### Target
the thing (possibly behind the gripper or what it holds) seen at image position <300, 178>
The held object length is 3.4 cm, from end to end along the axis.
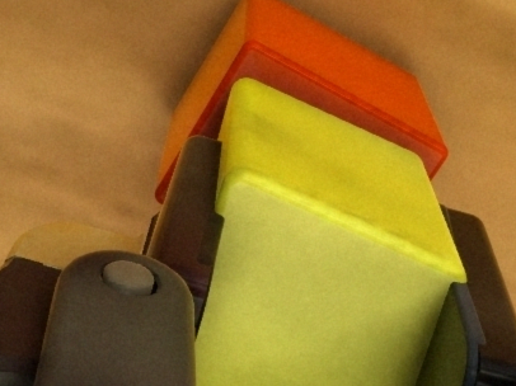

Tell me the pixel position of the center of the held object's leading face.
(302, 206)
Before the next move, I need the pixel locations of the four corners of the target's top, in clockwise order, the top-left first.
(250, 37), (455, 153), (346, 308), (149, 201)
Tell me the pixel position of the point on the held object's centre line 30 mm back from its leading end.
(310, 318)
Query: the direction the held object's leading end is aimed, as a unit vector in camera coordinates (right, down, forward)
[0.07, -0.27, 0.96]
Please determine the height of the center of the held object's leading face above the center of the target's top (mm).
1.6 mm
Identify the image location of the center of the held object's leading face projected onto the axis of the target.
(300, 182)
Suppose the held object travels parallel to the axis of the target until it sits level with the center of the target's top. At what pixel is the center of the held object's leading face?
(301, 201)
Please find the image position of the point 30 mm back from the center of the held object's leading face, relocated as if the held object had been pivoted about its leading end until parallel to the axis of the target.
(312, 324)
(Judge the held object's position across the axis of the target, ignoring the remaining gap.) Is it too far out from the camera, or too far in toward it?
Too far out from the camera, 3.7 mm.
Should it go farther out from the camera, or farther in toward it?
Farther in toward the camera, 3.7 mm.
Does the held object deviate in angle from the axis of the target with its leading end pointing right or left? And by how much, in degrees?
0°
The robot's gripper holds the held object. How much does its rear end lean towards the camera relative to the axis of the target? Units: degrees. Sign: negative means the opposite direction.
1
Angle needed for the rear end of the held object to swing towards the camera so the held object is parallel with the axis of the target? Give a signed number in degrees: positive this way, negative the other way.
-1
